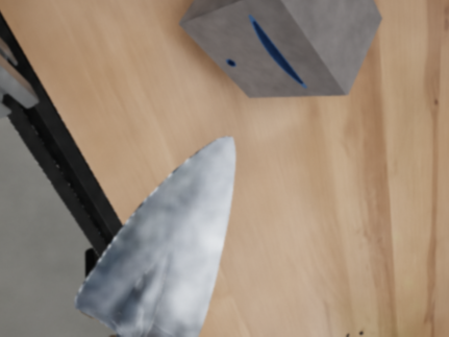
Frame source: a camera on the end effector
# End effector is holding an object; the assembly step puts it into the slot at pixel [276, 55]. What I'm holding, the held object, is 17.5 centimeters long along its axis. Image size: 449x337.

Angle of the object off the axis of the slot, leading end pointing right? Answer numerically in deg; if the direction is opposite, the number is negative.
0

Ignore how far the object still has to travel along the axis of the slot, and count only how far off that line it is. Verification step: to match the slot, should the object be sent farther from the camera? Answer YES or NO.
NO

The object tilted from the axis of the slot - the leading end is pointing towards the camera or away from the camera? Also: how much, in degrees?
away, 2 degrees

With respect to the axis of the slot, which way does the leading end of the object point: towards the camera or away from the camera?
away
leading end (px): [231, 137]
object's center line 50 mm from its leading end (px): [166, 258]
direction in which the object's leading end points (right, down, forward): [0.47, -0.83, 0.31]
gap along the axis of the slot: 29 mm
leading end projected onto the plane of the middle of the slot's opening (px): [263, 79]
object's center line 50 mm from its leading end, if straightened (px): [166, 257]
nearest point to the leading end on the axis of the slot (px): [240, 121]
